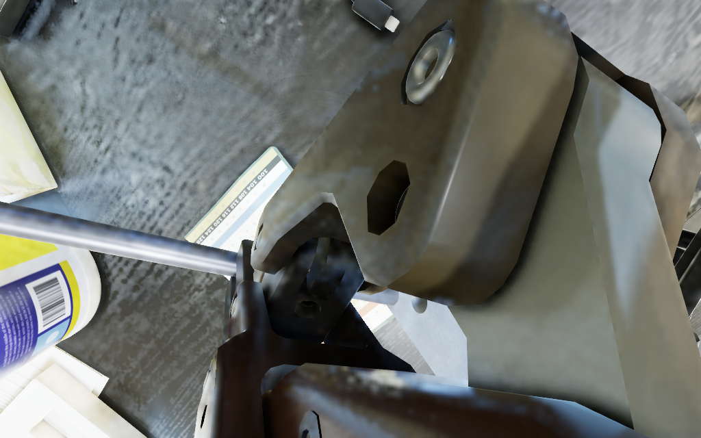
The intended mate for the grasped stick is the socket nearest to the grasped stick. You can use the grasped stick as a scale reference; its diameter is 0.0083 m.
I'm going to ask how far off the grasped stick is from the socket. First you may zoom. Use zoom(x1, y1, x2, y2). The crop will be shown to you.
zoom(340, 240, 440, 340)
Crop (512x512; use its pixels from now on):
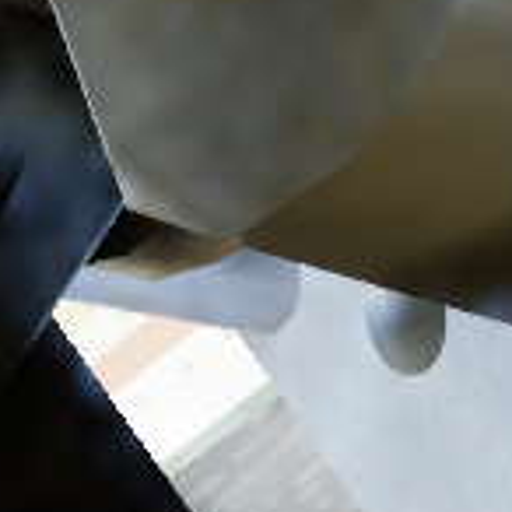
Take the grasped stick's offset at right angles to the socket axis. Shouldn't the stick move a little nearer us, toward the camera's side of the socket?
No
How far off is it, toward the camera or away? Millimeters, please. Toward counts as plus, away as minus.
+2 mm
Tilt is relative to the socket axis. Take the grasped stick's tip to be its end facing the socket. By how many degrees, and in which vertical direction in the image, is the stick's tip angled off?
12° down
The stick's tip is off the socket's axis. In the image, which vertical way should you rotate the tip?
Up
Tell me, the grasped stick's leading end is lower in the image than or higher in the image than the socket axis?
higher
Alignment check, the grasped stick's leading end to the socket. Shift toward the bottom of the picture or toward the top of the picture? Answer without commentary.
down
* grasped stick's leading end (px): (276, 286)
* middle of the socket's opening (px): (404, 311)
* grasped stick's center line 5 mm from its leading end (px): (226, 276)
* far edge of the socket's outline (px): (365, 314)
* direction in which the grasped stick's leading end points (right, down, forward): [0.87, 0.26, 0.42]
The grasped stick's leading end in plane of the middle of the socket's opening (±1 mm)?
no
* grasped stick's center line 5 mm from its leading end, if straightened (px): (226, 290)
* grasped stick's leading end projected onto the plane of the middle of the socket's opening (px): (416, 277)
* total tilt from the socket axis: 12 degrees
